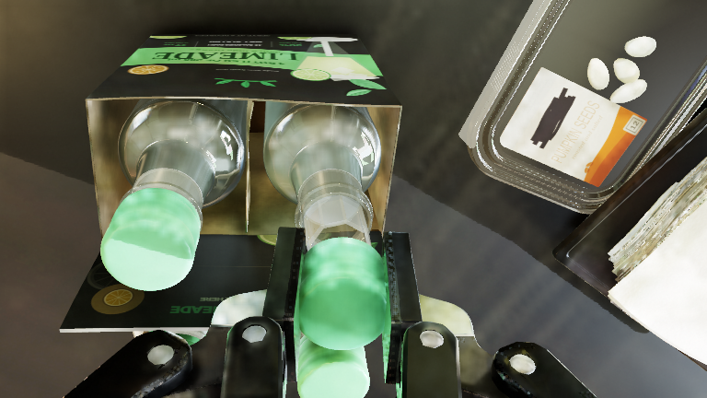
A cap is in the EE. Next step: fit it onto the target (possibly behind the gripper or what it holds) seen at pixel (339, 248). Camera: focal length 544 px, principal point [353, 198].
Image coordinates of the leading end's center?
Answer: [342, 273]

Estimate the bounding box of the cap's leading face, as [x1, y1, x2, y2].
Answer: [298, 236, 385, 308]

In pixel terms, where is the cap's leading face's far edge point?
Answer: [348, 307]

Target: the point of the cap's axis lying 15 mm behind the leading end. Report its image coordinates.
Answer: [342, 307]

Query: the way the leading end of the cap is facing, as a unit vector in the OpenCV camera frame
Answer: [-0.02, -0.47, 0.88]

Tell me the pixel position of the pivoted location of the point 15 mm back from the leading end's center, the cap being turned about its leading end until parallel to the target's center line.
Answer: [348, 307]

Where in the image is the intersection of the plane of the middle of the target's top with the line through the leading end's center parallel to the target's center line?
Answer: [339, 256]

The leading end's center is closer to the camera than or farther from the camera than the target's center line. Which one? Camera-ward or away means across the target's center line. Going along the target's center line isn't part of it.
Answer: Farther

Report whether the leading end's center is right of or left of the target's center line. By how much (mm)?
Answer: Left, 0.6 mm

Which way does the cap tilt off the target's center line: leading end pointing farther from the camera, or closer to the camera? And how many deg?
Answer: Farther, 2°

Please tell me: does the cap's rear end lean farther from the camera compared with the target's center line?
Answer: No

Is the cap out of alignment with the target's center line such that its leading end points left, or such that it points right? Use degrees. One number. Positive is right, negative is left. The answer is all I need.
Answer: 6

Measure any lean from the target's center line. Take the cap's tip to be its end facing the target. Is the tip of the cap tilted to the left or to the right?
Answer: The tip is tilted to the right.

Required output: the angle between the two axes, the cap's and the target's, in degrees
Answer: 6°
